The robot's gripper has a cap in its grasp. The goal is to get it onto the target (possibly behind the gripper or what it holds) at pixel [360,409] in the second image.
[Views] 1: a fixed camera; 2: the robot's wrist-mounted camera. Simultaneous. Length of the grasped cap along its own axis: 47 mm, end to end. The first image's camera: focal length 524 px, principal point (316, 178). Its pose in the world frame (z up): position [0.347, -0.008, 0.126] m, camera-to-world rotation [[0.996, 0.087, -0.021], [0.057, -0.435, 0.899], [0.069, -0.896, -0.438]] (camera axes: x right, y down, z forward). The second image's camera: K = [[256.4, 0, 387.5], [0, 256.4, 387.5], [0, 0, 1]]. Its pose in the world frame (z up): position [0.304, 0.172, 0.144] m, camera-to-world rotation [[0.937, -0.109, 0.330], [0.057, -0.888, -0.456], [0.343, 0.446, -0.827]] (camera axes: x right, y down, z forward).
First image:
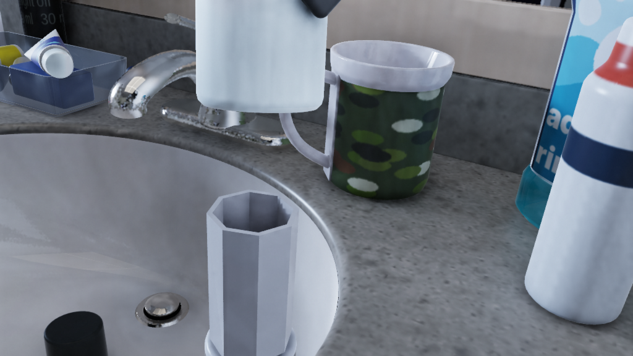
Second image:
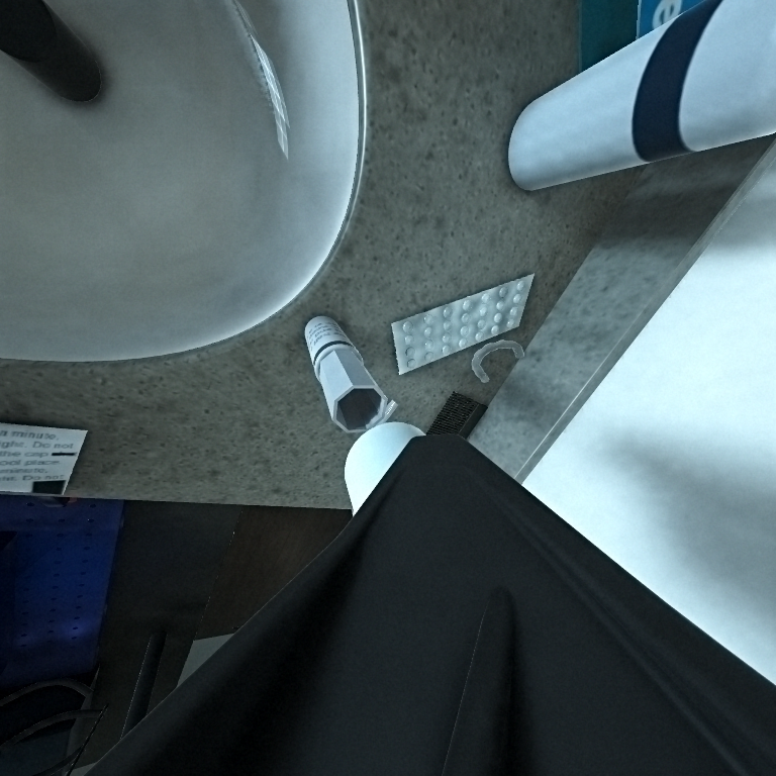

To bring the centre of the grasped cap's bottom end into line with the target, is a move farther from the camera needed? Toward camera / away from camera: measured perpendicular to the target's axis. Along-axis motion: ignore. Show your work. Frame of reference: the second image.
The second image: leading end at (388, 462), target at (360, 409)
The first image: leading end at (260, 106), target at (253, 210)
Let g be the gap along the axis, d the offset away from the second image's camera, and s the offset to the right in the second image
s ≈ 0.5 mm
In the second image it looks 19.5 mm out along the axis: 0.58 g + 0.82 d = 19.5
In the first image it looks 24.9 mm out along the axis: 0.87 g - 0.48 d + 0.12 s = 24.9
Solving: g = 30.0 mm, d = 2.6 mm
Answer: no
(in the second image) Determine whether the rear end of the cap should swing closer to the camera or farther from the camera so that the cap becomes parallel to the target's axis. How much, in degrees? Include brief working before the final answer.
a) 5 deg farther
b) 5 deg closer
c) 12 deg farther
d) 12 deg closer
If it were straight, the cap would be seen about 48° from end-on
It's seen about 36° from end-on
Its rear end leans 48 - 36 = 12° closer to the camera, so its leading end points farther from the camera
Answer: c
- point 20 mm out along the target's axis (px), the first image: (255, 141)
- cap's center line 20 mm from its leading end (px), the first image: (262, 19)
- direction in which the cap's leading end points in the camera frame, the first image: [-0.05, 0.97, 0.23]
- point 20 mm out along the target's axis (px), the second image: (375, 438)
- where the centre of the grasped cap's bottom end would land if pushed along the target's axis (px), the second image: (364, 413)
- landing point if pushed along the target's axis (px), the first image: (258, 215)
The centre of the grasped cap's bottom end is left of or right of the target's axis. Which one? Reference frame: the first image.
right
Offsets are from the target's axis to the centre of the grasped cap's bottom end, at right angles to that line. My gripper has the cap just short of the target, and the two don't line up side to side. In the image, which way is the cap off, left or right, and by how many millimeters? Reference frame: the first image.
Right, 1.2 mm
